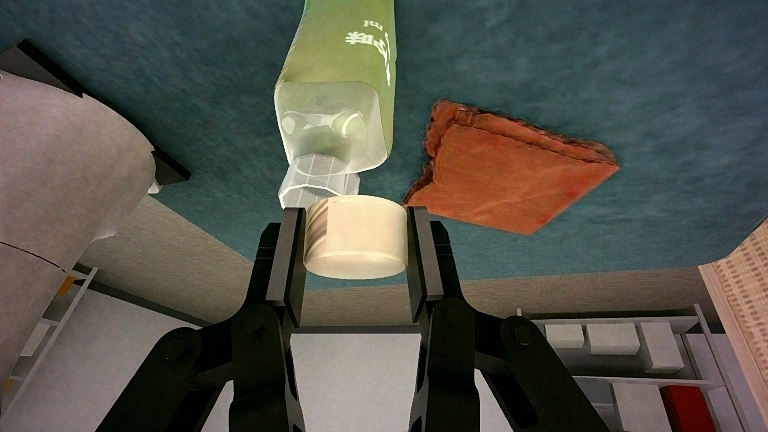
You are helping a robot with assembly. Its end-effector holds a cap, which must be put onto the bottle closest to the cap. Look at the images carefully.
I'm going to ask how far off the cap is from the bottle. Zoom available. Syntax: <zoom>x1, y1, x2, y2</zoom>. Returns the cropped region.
<zoom>140, 0, 470, 330</zoom>
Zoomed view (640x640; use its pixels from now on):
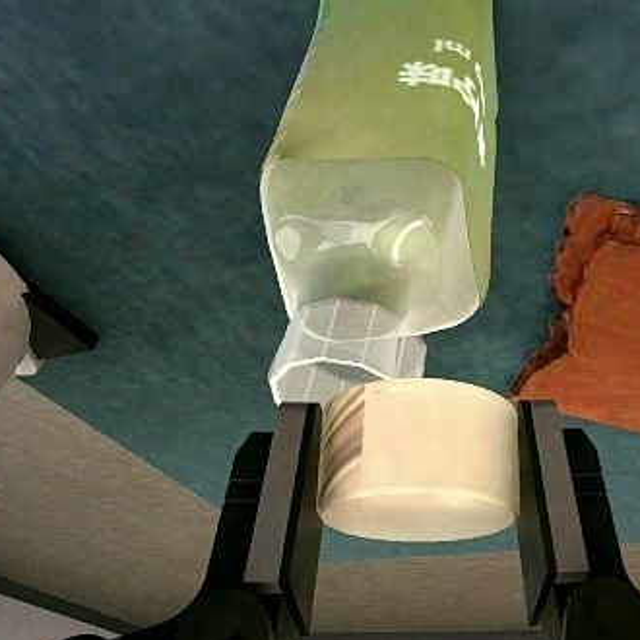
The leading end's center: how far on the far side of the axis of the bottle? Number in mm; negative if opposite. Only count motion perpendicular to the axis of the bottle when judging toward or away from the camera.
-15.2
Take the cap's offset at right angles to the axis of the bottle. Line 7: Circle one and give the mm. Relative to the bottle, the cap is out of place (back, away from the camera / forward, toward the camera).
Forward, toward the camera, 15.2 mm
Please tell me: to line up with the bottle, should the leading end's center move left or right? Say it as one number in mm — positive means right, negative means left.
-16.4
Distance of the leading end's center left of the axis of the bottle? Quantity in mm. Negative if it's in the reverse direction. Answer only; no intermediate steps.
-16.4
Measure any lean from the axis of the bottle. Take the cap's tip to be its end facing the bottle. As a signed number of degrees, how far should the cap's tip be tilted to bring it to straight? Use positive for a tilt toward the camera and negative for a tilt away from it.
-7.6°
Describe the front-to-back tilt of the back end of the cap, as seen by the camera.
Leaning away from the camera
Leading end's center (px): (421, 422)
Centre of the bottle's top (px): (344, 403)
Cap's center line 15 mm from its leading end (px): (419, 494)
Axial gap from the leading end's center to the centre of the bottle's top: 10.1 mm
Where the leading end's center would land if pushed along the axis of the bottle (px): (428, 380)
